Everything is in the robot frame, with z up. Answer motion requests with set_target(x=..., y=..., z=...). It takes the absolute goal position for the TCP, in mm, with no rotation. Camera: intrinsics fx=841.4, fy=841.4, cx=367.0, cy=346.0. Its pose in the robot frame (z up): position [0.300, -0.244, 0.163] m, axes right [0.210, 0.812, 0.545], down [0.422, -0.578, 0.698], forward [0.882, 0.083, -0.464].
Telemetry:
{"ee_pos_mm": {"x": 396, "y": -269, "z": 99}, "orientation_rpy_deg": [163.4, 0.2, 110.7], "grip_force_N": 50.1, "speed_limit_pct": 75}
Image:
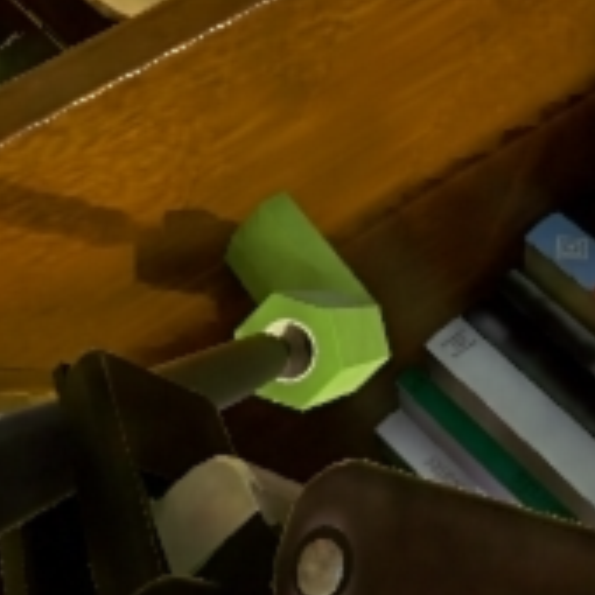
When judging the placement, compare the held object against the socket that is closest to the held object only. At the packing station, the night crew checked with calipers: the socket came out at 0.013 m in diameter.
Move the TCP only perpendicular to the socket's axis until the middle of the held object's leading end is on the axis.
set_target(x=396, y=-271, z=99)
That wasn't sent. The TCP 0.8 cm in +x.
set_target(x=404, y=-269, z=99)
